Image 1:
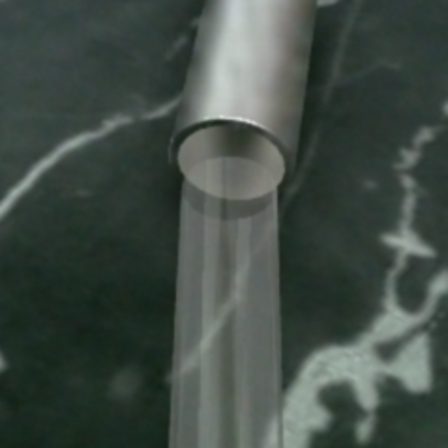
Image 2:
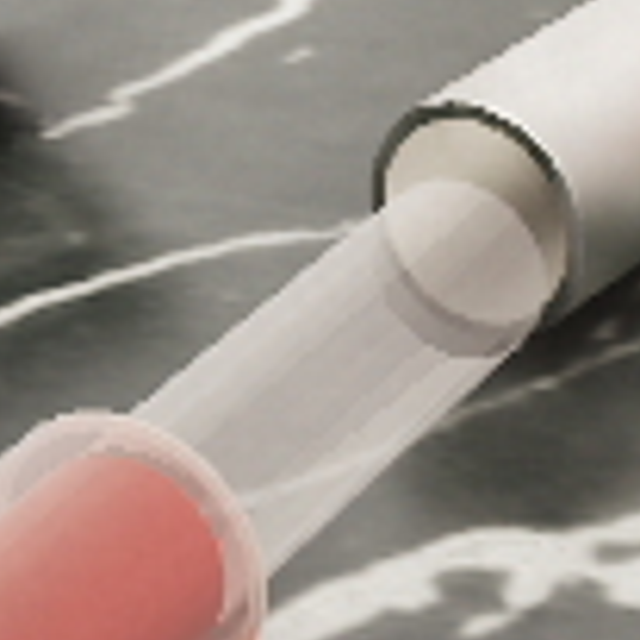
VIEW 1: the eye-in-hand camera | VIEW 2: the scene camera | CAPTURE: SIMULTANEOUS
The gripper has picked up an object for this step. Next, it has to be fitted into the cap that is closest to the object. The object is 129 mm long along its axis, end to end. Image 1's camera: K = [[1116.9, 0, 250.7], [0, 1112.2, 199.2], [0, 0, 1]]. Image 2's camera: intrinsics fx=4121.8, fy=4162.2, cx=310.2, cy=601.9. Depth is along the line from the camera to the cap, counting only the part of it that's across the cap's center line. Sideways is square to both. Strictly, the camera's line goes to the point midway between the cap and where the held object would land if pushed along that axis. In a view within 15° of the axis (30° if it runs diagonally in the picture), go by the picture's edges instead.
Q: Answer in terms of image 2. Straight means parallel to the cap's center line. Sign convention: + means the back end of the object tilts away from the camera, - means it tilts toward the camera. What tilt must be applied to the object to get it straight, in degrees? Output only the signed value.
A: +6
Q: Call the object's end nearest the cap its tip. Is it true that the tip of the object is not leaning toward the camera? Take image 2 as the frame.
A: Yes
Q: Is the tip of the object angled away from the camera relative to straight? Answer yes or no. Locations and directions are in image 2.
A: yes
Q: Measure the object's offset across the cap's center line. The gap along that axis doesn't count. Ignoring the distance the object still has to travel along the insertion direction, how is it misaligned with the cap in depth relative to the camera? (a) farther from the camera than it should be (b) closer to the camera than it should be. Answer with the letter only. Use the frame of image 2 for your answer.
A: a
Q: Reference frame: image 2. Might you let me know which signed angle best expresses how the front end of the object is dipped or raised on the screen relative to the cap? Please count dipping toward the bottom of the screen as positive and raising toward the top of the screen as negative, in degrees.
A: -4°
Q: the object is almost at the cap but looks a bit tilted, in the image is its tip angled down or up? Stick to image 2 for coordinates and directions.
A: its tip is angled up.
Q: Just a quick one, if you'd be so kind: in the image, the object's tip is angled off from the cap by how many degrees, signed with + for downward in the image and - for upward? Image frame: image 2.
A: -4°
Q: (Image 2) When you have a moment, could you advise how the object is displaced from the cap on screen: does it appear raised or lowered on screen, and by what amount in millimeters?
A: Lowered, 1.7 mm
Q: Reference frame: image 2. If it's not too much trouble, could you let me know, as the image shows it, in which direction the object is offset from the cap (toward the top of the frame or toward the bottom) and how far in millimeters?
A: Toward the bottom of the frame, 1.7 mm
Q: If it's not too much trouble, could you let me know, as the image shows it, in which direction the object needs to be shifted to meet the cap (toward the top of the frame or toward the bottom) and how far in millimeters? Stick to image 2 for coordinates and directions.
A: Toward the top of the frame, 1.7 mm
